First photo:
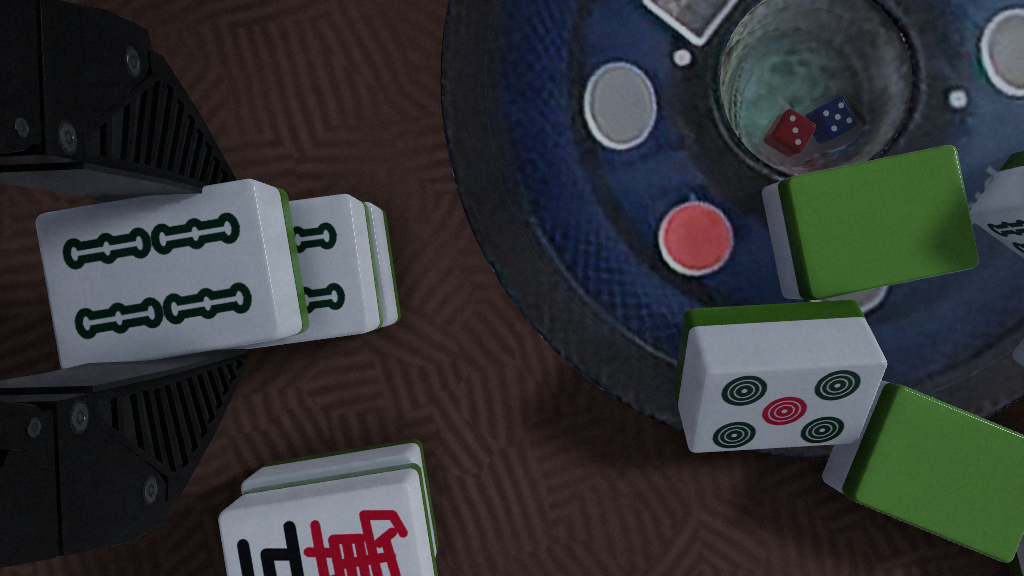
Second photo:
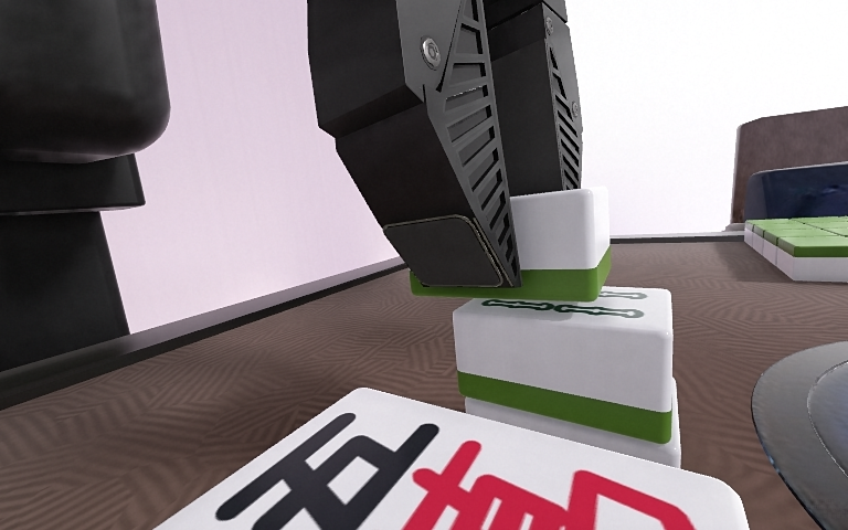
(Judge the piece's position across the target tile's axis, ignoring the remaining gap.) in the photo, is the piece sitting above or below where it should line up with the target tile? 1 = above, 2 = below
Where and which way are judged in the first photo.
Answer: 2
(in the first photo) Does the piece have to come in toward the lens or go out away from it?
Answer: in
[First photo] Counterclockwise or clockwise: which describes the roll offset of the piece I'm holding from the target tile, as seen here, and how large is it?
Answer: Counterclockwise, 2°.
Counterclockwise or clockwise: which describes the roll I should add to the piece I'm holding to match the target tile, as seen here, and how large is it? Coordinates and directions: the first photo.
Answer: Clockwise, 2°.
